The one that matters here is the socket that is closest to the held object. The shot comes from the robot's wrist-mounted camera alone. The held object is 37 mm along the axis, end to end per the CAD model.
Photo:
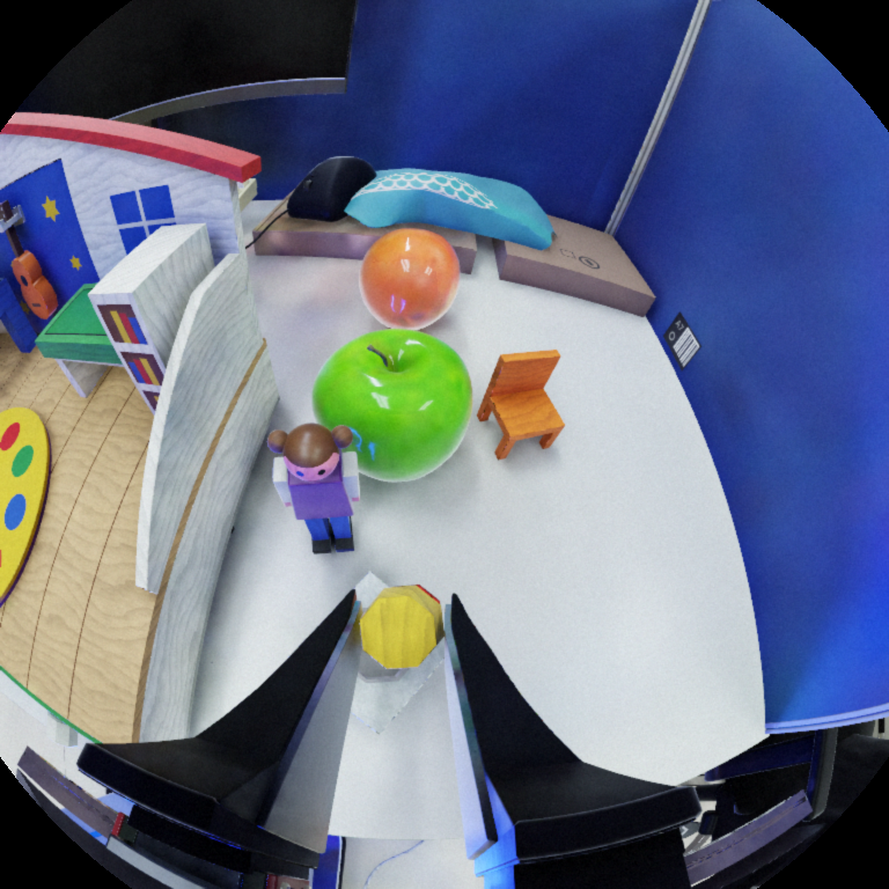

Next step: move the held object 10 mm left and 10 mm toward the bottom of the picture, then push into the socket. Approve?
Not yet. Tilt the held object's top 9° right and 14° toward the top of the picture, pivoting on its bottom. Then make that move, and push it straight in.

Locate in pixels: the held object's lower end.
(409, 615)

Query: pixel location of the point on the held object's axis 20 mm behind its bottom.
(404, 623)

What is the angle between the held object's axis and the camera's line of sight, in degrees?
8

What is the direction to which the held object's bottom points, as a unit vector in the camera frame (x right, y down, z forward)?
[-0.01, 0.33, 0.94]

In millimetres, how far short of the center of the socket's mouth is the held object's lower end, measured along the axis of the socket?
Unclear when looking along the axis: roughly 10 to 26 mm. A look from the side would settle it.

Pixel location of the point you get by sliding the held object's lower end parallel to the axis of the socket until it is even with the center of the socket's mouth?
(405, 622)
